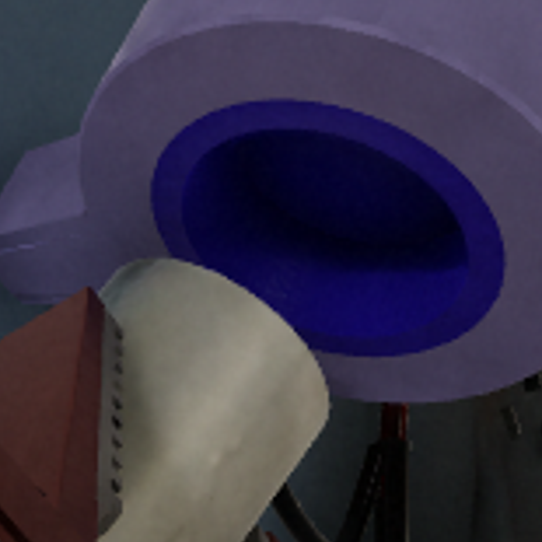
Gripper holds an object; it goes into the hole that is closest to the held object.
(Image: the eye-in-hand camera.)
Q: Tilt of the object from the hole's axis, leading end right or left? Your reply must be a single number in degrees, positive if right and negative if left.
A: 11.0
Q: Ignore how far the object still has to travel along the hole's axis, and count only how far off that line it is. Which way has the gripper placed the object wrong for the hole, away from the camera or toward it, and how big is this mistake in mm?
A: Away from the camera, 19.0 mm.
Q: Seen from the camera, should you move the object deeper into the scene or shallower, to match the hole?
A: Shallower
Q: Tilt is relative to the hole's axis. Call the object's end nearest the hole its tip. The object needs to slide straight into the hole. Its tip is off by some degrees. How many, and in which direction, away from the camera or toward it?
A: 2.6 degrees, toward the camera.
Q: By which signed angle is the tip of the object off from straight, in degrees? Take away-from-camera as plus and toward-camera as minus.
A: -2.6°
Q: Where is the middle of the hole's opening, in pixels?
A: (317, 241)
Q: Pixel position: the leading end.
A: (216, 352)
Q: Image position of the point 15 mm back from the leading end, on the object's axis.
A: (157, 430)
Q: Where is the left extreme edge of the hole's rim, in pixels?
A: (183, 186)
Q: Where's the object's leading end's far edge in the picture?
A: (194, 408)
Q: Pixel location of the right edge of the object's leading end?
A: (325, 423)
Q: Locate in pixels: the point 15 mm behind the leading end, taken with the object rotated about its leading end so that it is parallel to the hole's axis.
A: (176, 438)
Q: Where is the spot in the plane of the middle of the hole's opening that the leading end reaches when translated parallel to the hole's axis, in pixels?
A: (238, 303)
